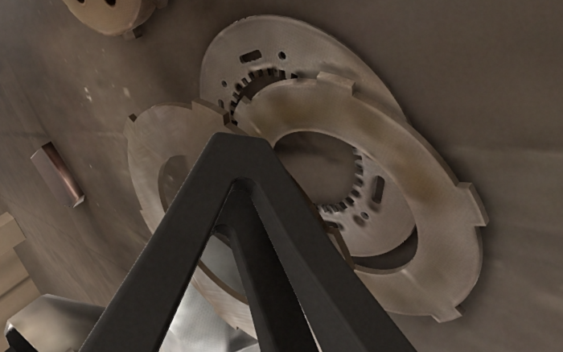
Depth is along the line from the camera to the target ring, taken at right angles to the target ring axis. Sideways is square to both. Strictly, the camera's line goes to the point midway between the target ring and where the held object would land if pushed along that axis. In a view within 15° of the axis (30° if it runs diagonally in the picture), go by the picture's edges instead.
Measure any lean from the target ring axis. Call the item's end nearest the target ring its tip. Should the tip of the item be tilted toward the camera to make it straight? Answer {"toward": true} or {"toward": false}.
{"toward": true}

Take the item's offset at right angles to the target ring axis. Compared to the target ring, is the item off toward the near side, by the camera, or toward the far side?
Toward the far side, 8.6 mm.

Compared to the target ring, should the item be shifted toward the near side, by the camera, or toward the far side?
Toward the near side, 8.6 mm.

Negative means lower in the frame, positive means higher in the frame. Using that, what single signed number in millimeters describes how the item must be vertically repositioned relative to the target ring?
-20.0 mm

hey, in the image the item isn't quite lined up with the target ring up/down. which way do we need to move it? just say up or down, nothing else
down

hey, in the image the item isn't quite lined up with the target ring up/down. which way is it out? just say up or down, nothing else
up
